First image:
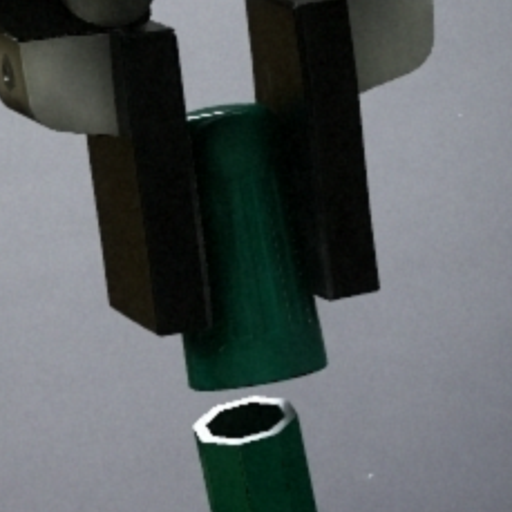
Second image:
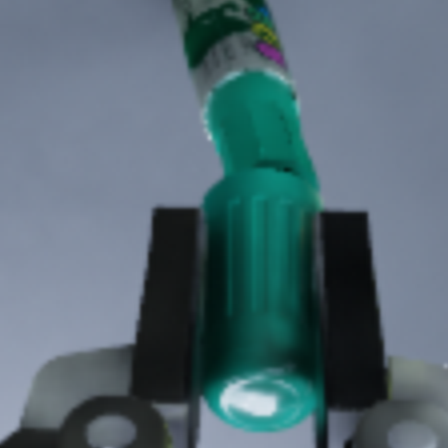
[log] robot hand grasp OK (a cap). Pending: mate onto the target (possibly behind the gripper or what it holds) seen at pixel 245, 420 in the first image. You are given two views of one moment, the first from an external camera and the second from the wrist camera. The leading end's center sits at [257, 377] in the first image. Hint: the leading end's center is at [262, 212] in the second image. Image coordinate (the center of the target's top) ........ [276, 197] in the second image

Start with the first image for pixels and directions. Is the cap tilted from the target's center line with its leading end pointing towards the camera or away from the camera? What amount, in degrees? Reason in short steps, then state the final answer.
If it were straight, the cap would be seen about 66° from end-on
It's seen about 83° from end-on
Its rear end leans 83 - 66 = 17° away from the camera, so its leading end points towards the camera
Final answer: towards, 17 degrees
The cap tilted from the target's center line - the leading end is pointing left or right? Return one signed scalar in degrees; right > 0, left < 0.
-2
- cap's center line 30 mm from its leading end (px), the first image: [217, 134]
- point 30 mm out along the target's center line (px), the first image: [199, 195]
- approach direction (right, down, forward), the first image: [0.18, 0.93, 0.34]
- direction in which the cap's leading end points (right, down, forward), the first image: [0.16, 0.99, 0.04]
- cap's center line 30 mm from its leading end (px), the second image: [262, 383]
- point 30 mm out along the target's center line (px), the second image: [307, 307]
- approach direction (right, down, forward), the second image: [-0.05, -0.34, 0.94]
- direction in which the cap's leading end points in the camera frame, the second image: [0.06, -0.59, 0.80]
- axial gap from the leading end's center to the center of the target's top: 5.1 mm
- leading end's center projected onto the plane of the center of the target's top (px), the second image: [258, 196]
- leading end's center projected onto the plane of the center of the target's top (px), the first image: [265, 415]
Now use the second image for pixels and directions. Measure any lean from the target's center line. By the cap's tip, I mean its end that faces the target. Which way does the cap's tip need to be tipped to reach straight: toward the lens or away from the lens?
Away from the lens, by 14°.
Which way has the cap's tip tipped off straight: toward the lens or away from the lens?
Toward the lens, by 14°.
